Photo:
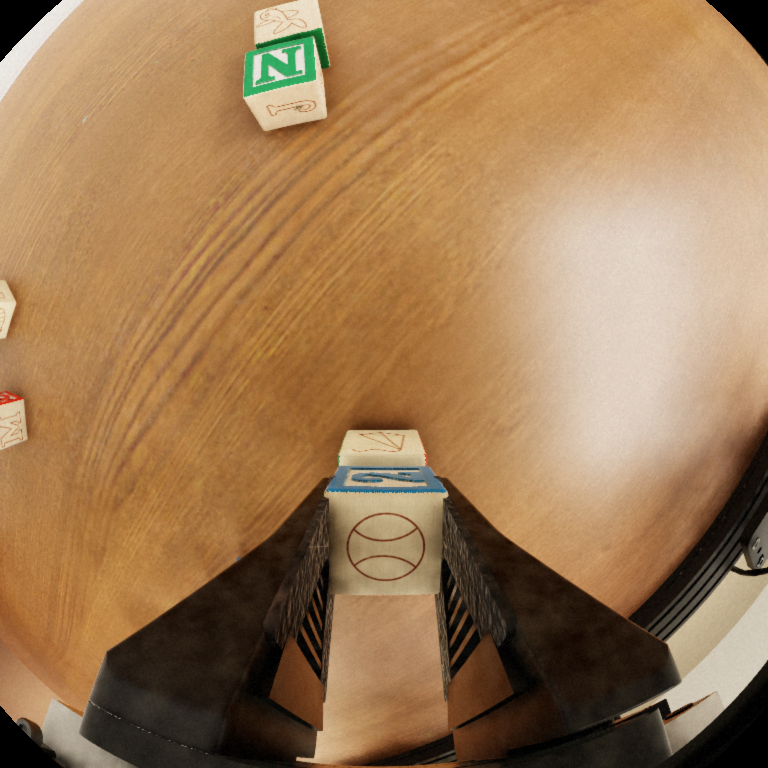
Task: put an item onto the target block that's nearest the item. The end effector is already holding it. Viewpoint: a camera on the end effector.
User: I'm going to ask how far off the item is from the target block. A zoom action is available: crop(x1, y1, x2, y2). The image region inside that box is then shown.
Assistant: crop(300, 370, 520, 590)
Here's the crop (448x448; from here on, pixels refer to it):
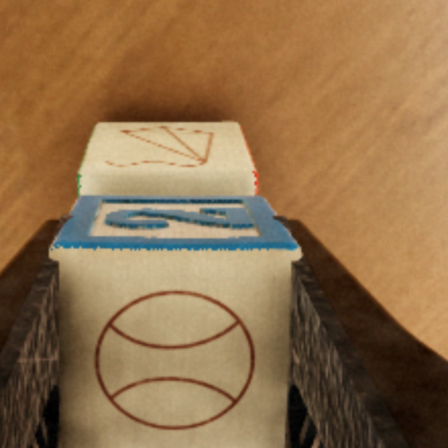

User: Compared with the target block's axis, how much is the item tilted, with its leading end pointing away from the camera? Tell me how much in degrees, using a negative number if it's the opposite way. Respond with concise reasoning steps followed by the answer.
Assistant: If it were straight, the item would be seen about 30° from end-on
It's seen about 19° from end-on
Its rear end leans 30 - 19 = 11° closer to the camera, so its leading end points farther from the camera
Answer: 11

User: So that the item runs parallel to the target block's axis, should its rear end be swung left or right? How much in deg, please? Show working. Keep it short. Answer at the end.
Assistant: Leading end at [170, 283]
30 mm back along its center line: [174, 362]
If it were straight, that would be at [172, 399]
The difference has a component of 2.5 px right
At about 8.2 px/mm, that's 2.5 / 8.2 = 0.3 mm
Its rear end leans asin(0.3 / 30) = 1° that way, so its leading end points left
Answer: 1° left

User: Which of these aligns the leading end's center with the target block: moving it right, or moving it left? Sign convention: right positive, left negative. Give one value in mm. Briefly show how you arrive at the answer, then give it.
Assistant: Leading end at [170, 283], target block at [168, 254]
Gap along the axis ≈ 7.4 mm
Pushed straight on, it lands at [170, 262]
Its miss has a component of 2.4 px right
Scale that way ≈ 5.87 px/mm
Offset = 2.4 / 5.87 = 0.4 mm
Answer: -0.4

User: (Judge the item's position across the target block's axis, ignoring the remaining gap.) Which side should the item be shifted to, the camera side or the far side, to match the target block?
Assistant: The camera side, 1.7 mm.

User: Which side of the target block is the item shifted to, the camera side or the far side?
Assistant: The far side, 1.7 mm.
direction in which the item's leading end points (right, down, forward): [-0.02, 0.03, 1.00]
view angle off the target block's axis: 27°
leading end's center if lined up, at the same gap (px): [168, 274]
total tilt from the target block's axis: 10°
